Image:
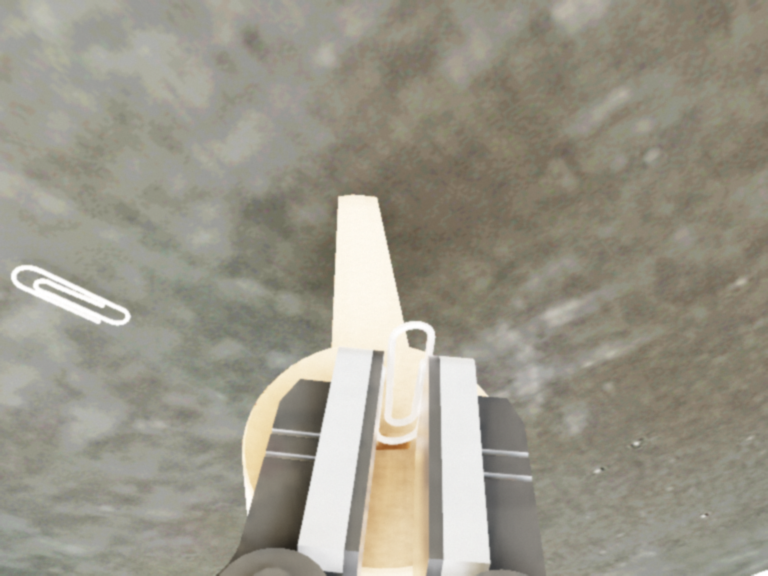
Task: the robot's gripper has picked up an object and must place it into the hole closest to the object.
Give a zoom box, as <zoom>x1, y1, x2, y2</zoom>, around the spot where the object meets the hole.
<zoom>280, 320, 480, 520</zoom>
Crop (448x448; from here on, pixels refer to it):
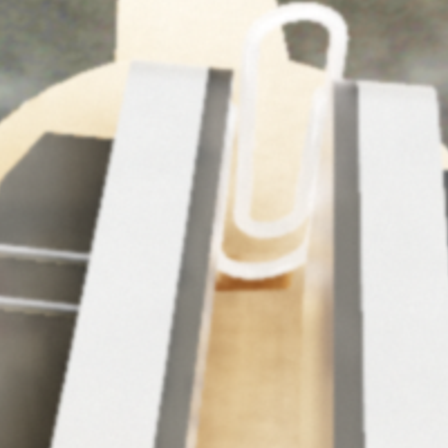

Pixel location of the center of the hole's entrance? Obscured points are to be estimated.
x=221, y=272

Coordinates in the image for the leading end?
x=260, y=274

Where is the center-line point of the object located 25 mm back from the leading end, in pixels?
x=286, y=50

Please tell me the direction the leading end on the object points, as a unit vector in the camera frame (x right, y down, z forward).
[-0.06, 0.71, 0.70]

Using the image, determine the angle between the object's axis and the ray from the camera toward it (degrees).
34 degrees

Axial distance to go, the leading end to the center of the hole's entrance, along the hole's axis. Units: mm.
1 mm

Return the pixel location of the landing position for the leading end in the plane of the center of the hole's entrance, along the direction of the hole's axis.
x=259, y=281

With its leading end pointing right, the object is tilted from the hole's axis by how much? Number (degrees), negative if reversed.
+1

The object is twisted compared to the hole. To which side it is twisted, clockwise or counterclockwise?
Counterclockwise

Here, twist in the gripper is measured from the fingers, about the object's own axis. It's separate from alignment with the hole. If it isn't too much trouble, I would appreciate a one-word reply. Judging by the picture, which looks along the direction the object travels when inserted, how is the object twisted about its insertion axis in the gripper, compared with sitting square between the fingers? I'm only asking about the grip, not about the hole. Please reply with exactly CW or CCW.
CCW

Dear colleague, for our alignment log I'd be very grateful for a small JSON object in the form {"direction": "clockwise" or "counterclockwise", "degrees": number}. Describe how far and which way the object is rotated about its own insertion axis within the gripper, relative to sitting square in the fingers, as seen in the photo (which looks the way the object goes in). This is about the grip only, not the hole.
{"direction": "counterclockwise", "degrees": 13}
